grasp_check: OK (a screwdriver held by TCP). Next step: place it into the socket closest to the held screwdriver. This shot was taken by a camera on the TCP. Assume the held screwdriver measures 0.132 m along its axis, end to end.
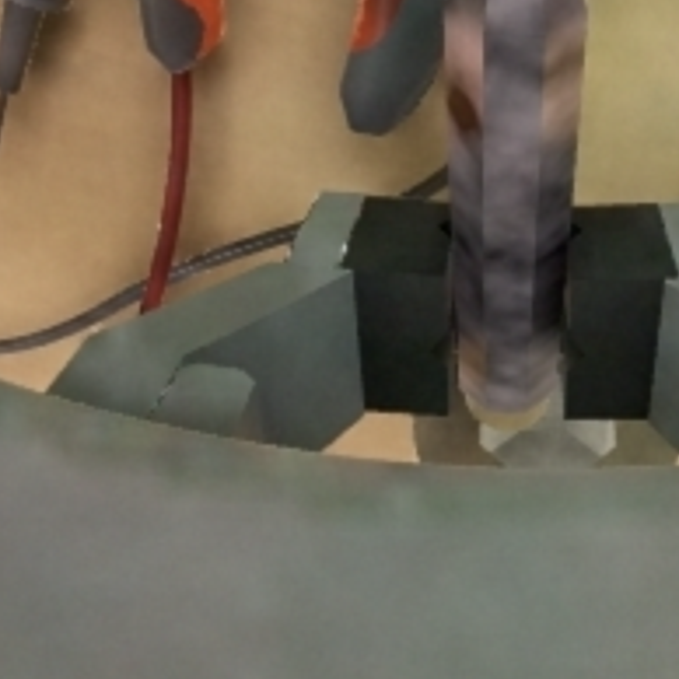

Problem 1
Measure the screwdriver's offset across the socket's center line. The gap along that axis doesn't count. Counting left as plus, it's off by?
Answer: 5.0 mm

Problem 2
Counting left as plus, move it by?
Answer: -5.0 mm

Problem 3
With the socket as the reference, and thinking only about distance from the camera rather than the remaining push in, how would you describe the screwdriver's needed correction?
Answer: Closer to the camera
